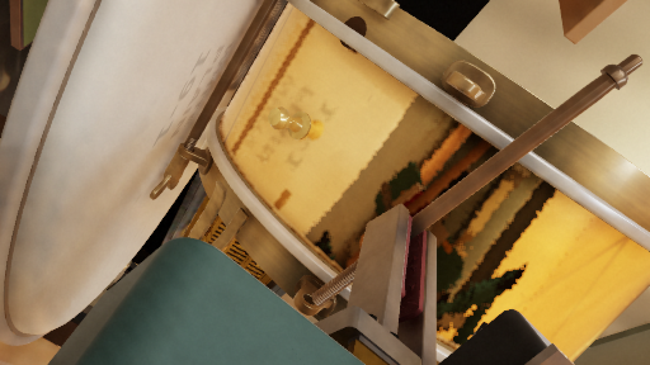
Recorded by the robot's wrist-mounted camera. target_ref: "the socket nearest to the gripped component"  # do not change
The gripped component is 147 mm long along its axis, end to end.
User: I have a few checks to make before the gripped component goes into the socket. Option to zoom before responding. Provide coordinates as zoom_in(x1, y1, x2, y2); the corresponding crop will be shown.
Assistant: zoom_in(270, 235, 400, 365)
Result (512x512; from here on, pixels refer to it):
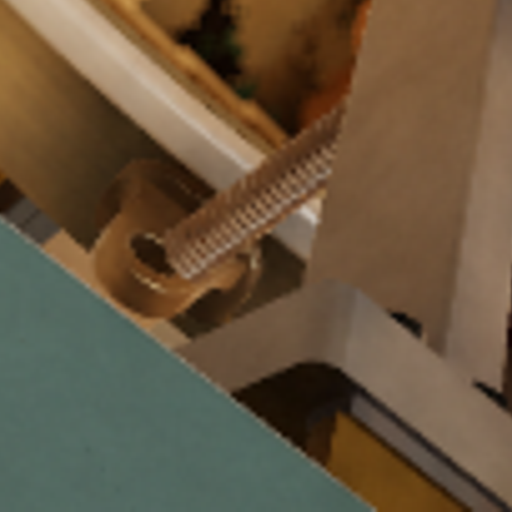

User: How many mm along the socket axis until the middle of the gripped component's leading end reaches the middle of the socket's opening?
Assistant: 6.2 mm

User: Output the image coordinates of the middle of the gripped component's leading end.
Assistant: (179, 260)

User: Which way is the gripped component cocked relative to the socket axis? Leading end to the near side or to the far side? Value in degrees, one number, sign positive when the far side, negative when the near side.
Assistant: 3

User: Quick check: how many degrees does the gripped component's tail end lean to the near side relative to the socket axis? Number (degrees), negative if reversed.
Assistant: 3

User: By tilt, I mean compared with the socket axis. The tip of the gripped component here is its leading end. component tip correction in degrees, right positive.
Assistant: 15

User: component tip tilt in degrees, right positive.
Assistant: -15

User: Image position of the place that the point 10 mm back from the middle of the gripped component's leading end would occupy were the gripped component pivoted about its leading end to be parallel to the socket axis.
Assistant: (229, 192)

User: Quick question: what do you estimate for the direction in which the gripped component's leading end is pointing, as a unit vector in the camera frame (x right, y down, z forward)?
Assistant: [-0.72, 0.62, 0.33]

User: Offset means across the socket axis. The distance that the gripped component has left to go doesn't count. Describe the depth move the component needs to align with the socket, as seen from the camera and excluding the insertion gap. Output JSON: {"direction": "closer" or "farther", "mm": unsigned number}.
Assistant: {"direction": "farther", "mm": 9.7}

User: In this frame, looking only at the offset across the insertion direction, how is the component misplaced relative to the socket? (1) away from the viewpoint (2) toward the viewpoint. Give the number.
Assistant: 2

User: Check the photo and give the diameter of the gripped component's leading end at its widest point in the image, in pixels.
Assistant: 59

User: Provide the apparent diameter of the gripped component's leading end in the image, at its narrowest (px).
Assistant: 29

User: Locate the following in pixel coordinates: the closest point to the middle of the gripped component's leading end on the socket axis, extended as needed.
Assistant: (184, 213)

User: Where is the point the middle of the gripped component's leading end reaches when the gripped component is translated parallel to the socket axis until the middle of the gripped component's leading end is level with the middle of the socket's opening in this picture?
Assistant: (148, 302)

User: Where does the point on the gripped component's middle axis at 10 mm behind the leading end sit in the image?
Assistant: (246, 210)

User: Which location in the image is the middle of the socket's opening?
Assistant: (155, 253)

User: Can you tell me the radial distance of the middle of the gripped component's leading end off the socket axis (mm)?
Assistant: 10.1
